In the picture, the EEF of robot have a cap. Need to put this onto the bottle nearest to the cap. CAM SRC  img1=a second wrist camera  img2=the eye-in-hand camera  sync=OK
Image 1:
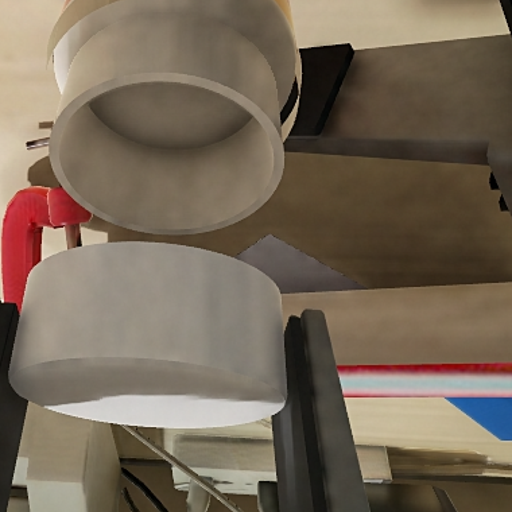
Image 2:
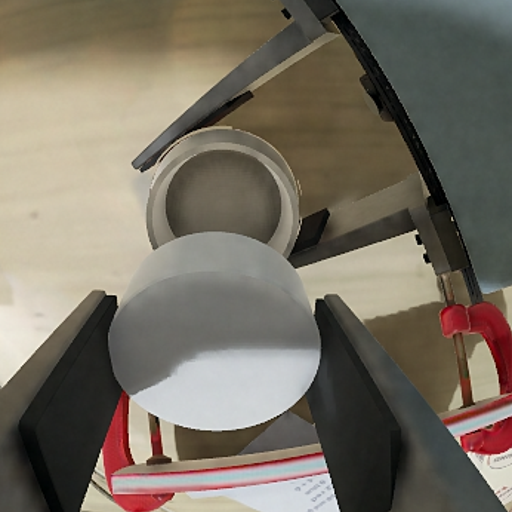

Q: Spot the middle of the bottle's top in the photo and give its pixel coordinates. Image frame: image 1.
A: (165, 165)

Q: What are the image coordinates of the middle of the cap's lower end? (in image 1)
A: (153, 298)

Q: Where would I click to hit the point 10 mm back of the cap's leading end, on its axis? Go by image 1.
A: (149, 347)

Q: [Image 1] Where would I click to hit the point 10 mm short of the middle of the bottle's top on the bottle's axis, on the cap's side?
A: (162, 204)

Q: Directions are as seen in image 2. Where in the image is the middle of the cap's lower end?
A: (215, 318)

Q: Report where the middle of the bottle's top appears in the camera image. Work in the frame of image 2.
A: (222, 221)

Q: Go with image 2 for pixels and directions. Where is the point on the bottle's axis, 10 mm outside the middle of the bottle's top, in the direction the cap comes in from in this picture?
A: (222, 228)

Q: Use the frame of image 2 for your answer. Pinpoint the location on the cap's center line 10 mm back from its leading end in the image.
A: (214, 340)

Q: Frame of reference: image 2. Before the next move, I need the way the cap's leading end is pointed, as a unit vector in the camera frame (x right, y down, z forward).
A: [0.05, -0.46, 0.88]

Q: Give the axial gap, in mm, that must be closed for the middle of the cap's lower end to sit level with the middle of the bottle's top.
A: 15.1 mm

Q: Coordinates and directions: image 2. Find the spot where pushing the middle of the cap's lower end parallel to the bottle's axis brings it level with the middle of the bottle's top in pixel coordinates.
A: (216, 297)

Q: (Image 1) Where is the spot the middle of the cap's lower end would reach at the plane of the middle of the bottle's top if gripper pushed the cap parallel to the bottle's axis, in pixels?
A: (157, 239)

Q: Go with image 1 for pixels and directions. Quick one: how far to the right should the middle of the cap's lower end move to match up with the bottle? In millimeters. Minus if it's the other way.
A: 0.4

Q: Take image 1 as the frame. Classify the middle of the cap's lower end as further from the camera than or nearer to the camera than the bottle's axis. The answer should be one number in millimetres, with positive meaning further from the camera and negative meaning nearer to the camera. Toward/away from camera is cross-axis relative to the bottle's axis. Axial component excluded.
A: 24.6

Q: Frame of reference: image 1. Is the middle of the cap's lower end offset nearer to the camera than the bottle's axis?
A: No

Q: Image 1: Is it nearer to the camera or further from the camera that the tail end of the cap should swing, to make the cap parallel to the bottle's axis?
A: Nearer

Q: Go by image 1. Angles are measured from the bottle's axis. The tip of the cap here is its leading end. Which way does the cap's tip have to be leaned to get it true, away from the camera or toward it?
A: Away

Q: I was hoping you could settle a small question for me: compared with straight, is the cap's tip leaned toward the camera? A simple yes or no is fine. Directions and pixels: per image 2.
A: Yes

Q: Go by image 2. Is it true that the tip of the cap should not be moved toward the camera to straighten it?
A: Yes
